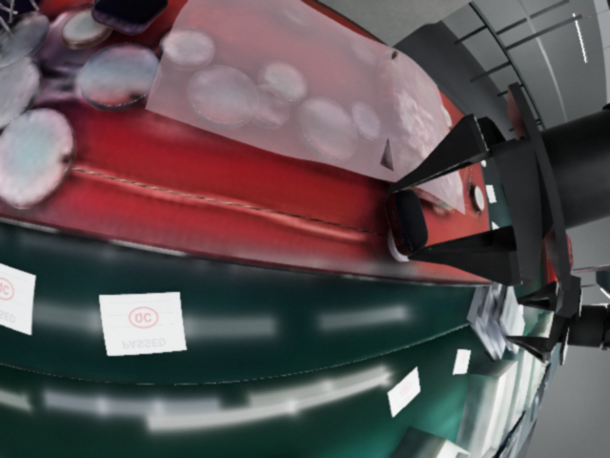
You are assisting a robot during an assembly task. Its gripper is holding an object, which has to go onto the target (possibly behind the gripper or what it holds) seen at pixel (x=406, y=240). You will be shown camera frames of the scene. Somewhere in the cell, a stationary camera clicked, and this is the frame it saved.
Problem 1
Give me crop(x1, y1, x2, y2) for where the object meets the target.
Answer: crop(320, 130, 450, 260)
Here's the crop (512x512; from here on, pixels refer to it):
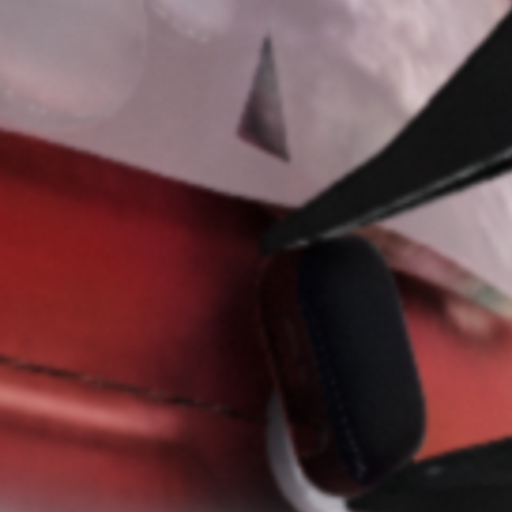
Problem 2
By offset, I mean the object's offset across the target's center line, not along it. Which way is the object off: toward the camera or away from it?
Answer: Toward the camera, 7.9 mm.
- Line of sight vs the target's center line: 54°
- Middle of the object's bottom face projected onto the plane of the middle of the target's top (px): (301, 370)
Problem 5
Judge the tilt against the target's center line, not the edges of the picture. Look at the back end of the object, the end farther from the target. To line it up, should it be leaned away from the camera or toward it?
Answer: Toward it
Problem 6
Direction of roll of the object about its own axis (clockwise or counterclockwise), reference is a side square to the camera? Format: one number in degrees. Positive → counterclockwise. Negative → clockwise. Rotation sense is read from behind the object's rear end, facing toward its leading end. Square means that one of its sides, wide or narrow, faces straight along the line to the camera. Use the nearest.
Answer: 5
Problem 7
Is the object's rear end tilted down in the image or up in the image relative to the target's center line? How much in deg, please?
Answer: 1° up
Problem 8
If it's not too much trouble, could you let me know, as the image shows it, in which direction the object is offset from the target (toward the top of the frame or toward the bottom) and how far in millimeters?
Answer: Toward the top of the frame, 13.2 mm
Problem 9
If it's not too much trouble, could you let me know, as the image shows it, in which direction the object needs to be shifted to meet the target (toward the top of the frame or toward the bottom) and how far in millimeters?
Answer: Toward the bottom of the frame, 13.2 mm
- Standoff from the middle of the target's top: 3.9 mm
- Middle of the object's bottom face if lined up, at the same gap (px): (355, 434)
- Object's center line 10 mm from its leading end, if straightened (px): (362, 357)
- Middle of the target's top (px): (339, 437)
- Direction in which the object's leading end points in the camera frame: [-0.63, 0.18, 0.76]
